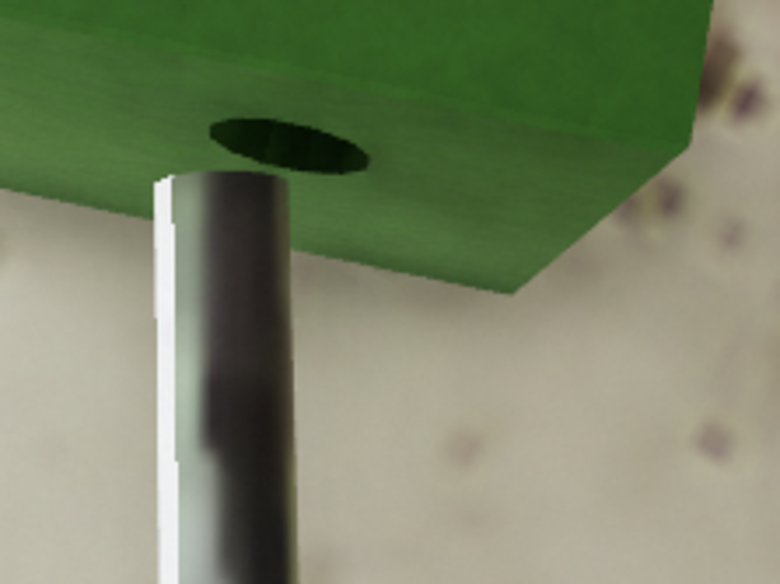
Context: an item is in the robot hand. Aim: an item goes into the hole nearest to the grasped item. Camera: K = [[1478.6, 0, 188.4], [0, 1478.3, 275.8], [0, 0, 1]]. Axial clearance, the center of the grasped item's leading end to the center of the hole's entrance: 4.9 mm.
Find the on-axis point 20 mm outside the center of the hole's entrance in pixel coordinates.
(230, 422)

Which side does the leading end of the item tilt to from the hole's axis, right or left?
left

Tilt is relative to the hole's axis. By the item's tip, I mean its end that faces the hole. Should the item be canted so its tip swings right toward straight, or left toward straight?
Right

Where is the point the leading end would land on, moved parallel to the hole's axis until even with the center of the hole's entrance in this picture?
(236, 118)

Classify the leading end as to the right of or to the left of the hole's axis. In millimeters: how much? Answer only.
left, 4 mm

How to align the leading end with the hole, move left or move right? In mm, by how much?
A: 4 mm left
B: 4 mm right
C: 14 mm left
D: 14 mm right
B

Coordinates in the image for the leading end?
(221, 186)

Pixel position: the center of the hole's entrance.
(289, 147)

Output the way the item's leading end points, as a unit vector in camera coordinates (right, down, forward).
[-0.02, -0.99, 0.17]

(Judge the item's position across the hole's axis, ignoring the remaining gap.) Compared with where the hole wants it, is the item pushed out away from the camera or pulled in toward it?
Pulled in
